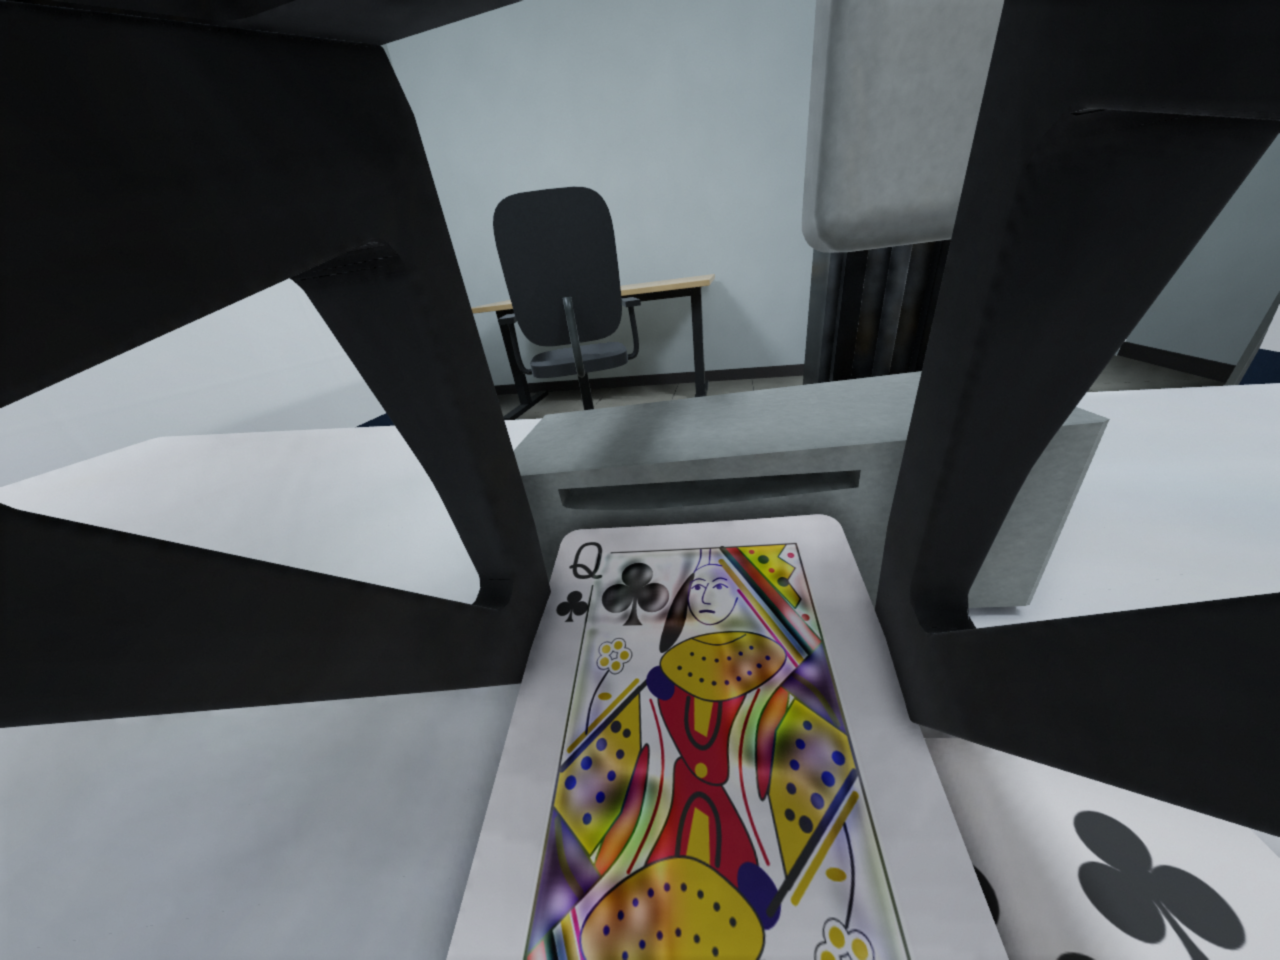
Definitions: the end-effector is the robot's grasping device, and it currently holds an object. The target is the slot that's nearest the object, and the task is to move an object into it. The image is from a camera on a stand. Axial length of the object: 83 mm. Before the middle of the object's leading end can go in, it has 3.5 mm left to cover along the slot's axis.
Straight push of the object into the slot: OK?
No. Swing the object's rear end 14° to the near side, pivoting on its leading end. Shift the object 2.4 mm right and 4.8 mm to the near side. Then guide it straight in.
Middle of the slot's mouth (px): (702, 493)
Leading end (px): (692, 523)
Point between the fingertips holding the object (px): (698, 652)
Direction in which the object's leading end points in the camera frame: [0.07, -0.68, 0.73]
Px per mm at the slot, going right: 4.9
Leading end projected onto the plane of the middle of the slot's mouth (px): (692, 513)
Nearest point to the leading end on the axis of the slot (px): (703, 502)
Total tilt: 14°
